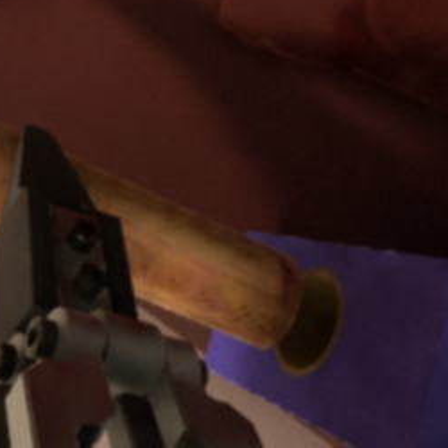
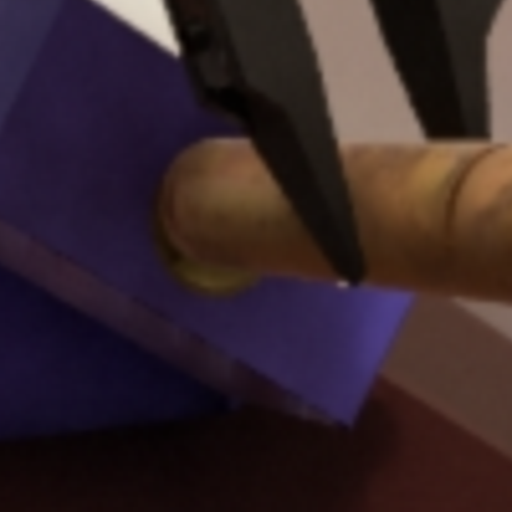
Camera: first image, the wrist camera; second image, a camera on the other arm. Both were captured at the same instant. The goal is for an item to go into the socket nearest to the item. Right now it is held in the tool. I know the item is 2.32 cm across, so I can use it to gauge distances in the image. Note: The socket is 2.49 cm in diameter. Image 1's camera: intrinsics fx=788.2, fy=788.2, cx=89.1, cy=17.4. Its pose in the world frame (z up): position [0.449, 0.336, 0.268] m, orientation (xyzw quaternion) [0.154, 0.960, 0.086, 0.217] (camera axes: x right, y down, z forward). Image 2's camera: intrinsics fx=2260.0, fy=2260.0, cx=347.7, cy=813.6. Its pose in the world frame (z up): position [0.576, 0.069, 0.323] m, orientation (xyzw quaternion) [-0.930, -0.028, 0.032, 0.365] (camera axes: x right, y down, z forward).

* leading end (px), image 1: (274, 301)
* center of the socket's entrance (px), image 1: (307, 320)
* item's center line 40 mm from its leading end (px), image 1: (134, 239)
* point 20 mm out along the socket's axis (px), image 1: (243, 291)
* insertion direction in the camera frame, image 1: [0.87, 0.45, 0.19]
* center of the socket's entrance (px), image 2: (217, 222)
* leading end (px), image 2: (215, 203)
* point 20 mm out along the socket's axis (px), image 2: (263, 227)
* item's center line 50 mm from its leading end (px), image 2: (342, 212)
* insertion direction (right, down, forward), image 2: [-0.48, -0.27, 0.84]
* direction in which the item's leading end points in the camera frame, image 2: [-0.47, -0.26, 0.84]
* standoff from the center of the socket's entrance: 16 mm
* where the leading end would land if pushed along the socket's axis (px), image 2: (180, 199)
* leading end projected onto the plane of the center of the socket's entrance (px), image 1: (327, 325)

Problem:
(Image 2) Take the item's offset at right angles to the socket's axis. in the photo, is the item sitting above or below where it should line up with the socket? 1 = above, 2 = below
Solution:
1

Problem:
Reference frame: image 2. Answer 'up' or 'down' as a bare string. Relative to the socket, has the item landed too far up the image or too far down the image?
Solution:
up

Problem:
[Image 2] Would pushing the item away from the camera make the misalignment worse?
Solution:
No

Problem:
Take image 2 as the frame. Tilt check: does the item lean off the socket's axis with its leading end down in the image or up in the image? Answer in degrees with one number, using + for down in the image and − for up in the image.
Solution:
1
